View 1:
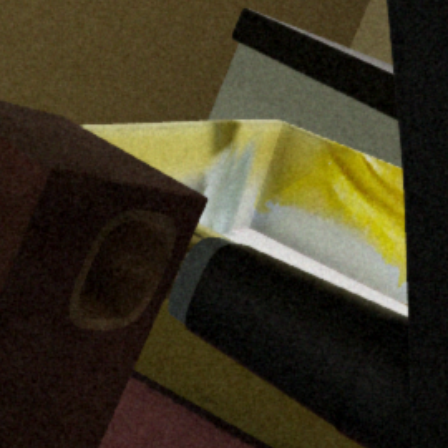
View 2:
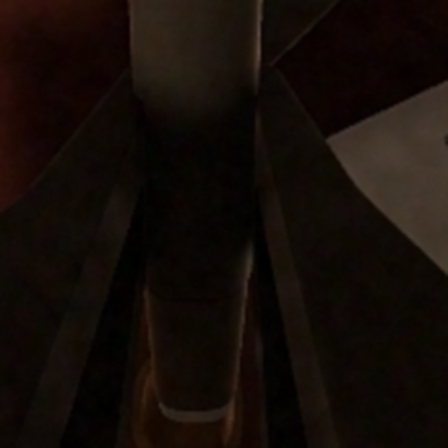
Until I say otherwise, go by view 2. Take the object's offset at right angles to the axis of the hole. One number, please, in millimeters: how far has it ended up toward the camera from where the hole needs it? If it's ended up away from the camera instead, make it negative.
+5 mm

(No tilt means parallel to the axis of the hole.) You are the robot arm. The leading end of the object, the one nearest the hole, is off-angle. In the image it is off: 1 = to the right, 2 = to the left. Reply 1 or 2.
1

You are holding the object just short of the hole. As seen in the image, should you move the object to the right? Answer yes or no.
No

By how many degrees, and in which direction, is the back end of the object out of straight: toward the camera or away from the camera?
1.9°, toward the camera
